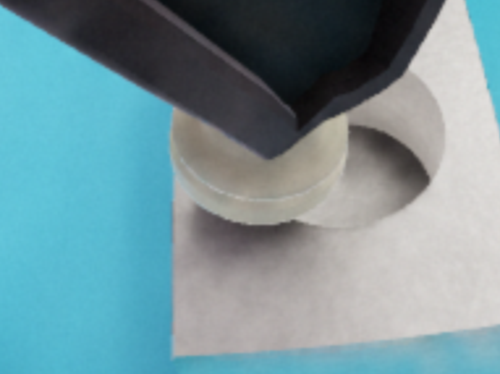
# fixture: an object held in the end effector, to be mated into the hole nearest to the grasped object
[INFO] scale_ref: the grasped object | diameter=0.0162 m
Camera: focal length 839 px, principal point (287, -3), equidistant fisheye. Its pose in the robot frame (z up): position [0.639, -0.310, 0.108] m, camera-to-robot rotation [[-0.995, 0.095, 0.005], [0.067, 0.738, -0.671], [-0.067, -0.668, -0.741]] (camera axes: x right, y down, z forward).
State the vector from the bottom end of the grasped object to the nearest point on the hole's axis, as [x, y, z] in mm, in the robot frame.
[-8.1, -4.1, 0.0]
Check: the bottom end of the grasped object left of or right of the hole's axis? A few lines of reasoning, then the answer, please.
Lower end at (257, 152), hole at (339, 132)
Gap along the axis ≈ 4.1 mm
Pushed straight in, it lands at (261, 174)
Its miss has a component of 82.4 px left
Scale that way ≈ 10.17 px/mm
Offset = 82.4 / 10.17 = 8.1 mm
=> Left
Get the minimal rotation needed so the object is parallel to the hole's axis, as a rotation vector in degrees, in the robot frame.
[-5, 9, 0]
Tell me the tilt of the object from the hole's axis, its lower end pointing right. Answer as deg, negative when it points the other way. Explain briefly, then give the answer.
Lower end at (257, 152)
10 mm back along its center line: (264, 81)
If it were straight, that would be at (245, 90)
The difference has a component of 19.6 px right
At about 11.91 px/mm, that's 19.6 / 11.91 = 1.6 mm
Its top leans asin(1.6 / 10) = 9° that way, so its lower end points left
=> -9
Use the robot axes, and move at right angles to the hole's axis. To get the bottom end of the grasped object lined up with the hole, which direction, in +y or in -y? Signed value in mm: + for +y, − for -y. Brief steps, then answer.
Move right ≈ 8.1 mm, along [-1.00, -0.01, 0.00]
Move away from the camera ≈ 4.0 mm, along [0.01, -1.00, 0.00]
y: 8.1 × -0.01 + 4.0 × -1.0 = -4.1 mm
=> -4.1
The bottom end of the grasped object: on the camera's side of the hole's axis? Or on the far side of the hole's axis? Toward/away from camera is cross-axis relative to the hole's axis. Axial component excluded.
Camera's side
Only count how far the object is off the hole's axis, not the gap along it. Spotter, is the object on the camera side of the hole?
Yes
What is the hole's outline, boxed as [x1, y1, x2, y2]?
[234, 49, 445, 226]
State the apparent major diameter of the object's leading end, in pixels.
174 px
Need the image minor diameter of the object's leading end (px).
138 px
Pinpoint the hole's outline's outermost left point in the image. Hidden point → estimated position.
(233, 142)
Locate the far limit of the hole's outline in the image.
(328, 49)
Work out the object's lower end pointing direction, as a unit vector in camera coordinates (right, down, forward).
[-0.09, 0.73, 0.67]
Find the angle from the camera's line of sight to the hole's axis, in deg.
33 degrees
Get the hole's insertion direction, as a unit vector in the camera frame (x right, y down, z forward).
[0.07, 0.67, 0.74]
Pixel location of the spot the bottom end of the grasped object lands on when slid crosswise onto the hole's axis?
(339, 108)
